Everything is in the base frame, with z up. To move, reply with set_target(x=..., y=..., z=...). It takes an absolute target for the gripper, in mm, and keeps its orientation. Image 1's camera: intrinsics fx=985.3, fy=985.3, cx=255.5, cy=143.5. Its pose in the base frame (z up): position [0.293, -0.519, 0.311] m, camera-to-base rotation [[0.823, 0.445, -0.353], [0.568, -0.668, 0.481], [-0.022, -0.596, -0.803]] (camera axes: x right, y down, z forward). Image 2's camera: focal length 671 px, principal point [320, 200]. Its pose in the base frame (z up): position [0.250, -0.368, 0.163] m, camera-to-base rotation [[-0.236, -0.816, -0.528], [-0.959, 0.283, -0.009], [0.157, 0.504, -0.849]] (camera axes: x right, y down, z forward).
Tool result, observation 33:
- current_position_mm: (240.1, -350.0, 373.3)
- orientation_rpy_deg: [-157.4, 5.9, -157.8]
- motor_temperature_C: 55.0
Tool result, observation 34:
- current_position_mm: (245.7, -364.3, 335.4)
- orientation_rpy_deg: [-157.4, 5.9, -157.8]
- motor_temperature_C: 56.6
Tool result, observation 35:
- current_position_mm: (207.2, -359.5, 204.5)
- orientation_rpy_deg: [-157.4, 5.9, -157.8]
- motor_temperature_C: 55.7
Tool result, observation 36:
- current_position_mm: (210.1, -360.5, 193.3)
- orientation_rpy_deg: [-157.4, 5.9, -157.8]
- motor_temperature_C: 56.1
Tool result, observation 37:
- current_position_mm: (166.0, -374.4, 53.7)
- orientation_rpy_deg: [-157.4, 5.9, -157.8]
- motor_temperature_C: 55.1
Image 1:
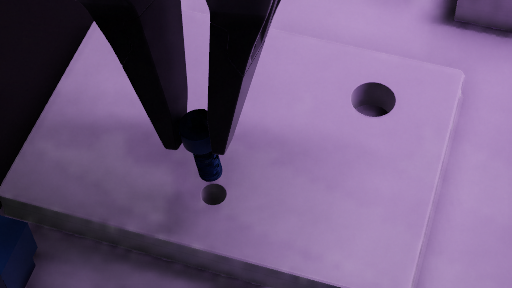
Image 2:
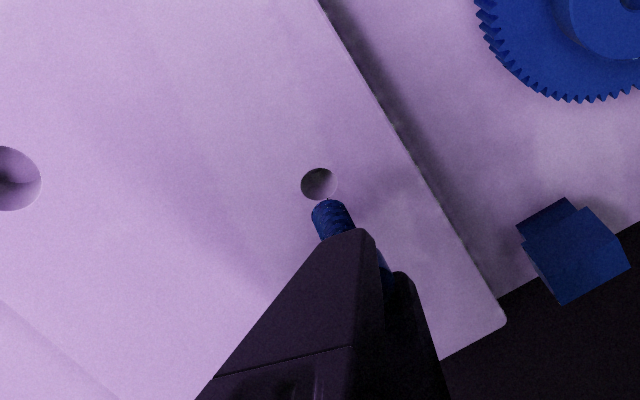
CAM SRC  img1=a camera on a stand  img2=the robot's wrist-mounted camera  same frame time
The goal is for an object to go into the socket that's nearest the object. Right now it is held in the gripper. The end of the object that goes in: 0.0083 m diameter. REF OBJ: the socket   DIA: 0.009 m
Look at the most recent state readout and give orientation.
[-157.4, 5.9, -157.8]
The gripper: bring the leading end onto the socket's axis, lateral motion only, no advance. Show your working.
Now at (166.0, -374.4, 53.7)
Move by (0.1, 0.0, 0.0)
x: 166.0 + 0.1 = 166.1
y: -374.4 + 0.0 = -374.4
z: 53.7 + 0.0 = 53.7
Answer: set_target(x=166.1, y=-374.4, z=53.7)
